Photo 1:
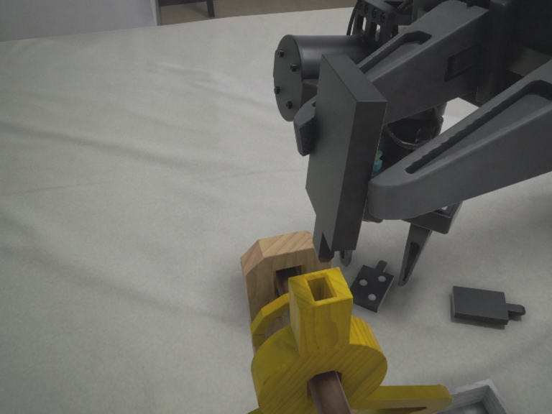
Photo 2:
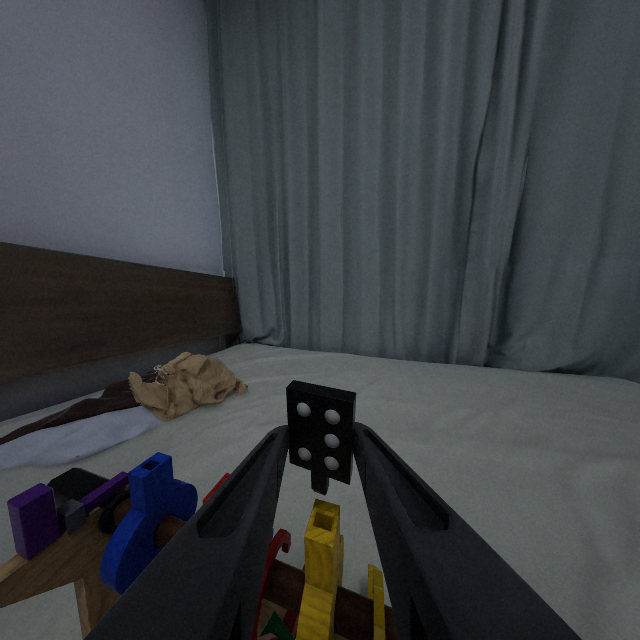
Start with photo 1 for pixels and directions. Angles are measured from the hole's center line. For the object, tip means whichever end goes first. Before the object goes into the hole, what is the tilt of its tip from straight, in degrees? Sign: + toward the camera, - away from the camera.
+4°

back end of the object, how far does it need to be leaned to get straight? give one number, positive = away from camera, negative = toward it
-4°

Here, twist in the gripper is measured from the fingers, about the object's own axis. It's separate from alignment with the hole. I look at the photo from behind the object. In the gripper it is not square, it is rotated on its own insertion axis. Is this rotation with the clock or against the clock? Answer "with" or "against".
with

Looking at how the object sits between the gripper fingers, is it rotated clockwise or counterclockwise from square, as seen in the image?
Clockwise

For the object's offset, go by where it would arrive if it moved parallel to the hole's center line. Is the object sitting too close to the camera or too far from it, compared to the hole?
Too close

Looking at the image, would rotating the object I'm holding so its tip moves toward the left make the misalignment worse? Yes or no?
Yes
